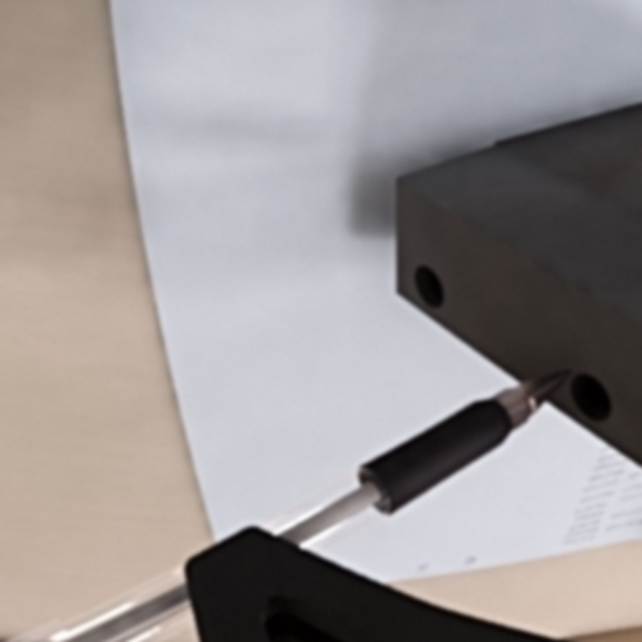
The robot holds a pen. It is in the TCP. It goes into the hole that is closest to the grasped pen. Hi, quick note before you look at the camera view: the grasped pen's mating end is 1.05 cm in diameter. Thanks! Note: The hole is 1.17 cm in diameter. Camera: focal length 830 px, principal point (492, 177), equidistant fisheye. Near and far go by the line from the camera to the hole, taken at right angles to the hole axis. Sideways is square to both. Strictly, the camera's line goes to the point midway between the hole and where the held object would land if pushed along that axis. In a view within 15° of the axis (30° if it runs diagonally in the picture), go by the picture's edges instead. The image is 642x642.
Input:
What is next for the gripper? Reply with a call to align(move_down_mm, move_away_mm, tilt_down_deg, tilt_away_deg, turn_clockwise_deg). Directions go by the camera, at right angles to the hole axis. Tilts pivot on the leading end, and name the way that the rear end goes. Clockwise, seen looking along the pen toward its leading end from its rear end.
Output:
align(7.3, -0.3, -1, 0, 0)
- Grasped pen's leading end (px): (570, 370)
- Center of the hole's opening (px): (590, 397)
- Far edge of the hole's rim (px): (576, 406)
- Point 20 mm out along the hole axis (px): (524, 440)
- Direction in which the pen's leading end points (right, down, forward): [0.72, -0.28, 0.64]

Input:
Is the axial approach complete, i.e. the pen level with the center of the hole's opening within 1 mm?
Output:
Yes
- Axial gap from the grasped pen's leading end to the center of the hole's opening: 0 mm
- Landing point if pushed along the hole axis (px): (571, 370)
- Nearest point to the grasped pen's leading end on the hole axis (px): (589, 398)
